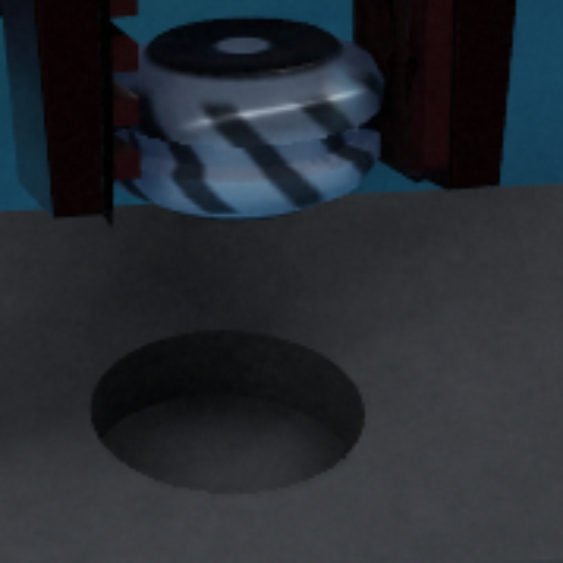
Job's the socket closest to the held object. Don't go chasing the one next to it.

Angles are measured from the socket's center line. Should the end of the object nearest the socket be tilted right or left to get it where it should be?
left

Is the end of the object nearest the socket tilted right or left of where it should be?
right

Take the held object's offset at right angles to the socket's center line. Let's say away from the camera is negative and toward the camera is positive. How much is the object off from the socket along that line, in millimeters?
-2.5 mm

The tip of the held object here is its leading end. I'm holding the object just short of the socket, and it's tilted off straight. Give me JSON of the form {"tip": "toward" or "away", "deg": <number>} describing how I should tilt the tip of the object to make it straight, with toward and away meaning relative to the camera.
{"tip": "away", "deg": 12}

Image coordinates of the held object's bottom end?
x=237, y=188

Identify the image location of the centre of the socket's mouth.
x=226, y=409

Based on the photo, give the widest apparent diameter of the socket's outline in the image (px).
274 px

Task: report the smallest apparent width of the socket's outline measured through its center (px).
162 px

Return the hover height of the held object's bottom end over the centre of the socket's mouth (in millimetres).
20.6 mm

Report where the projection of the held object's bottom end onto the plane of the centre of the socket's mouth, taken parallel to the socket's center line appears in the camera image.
x=222, y=391

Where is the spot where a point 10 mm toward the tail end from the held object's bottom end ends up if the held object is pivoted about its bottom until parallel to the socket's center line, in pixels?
x=245, y=79
